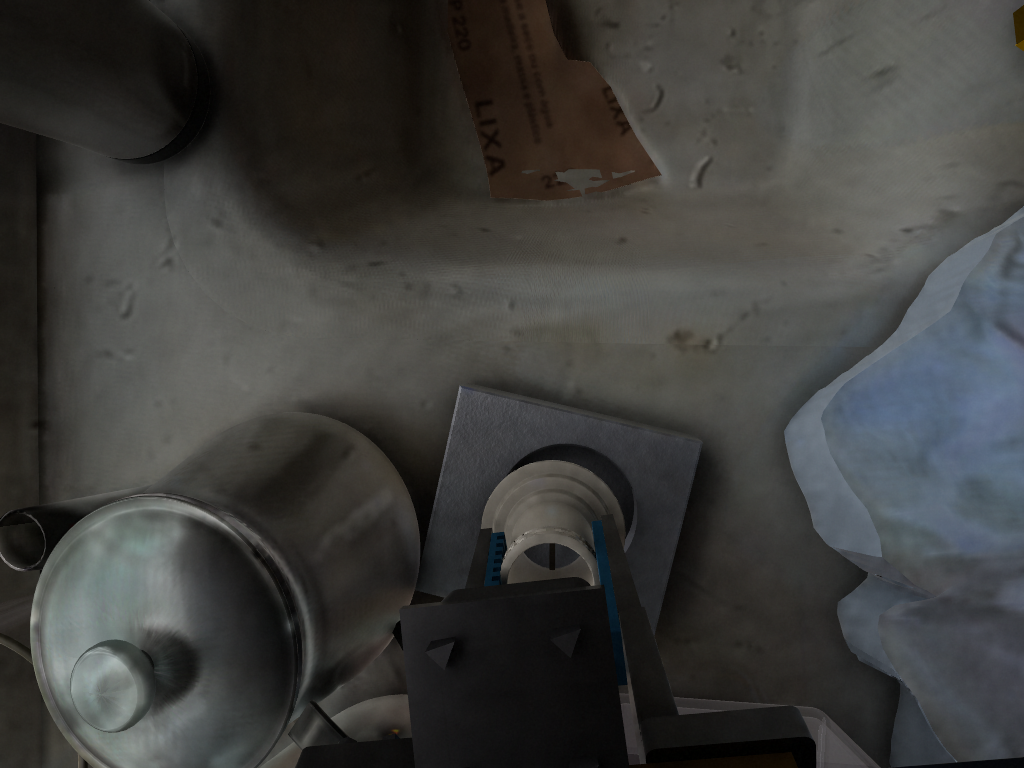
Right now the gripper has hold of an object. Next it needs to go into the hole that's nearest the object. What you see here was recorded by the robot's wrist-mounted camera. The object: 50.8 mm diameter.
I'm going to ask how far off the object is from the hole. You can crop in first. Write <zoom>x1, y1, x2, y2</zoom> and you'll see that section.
<zoom>390, 330, 700, 640</zoom>
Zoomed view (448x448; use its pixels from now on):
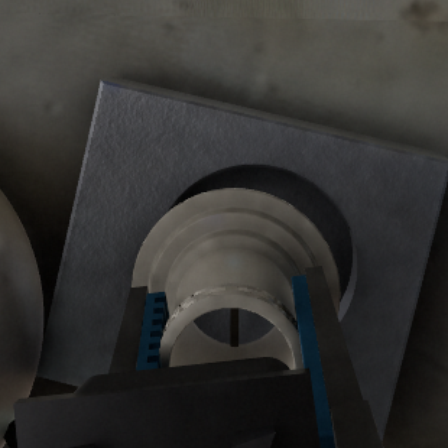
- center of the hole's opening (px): (254, 265)
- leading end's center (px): (235, 290)
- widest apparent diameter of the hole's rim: 205 px
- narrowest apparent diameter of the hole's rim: 199 px
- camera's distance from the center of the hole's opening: 25.1 cm
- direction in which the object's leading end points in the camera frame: [0.08, -0.04, 1.00]

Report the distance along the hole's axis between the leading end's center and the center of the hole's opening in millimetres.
Unclear when looking along the axis: about 8 to 34 mm. A side view would help.
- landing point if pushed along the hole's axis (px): (236, 267)

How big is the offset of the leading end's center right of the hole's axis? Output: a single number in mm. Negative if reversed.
-5

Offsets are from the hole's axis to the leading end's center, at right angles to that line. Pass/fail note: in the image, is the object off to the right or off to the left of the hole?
Off to the left

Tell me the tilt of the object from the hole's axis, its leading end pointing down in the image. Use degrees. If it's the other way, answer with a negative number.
1

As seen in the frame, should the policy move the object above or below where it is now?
Above

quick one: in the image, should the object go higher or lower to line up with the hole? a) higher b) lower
a

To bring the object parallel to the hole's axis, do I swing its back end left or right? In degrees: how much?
0°

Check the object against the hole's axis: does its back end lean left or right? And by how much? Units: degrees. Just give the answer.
0°
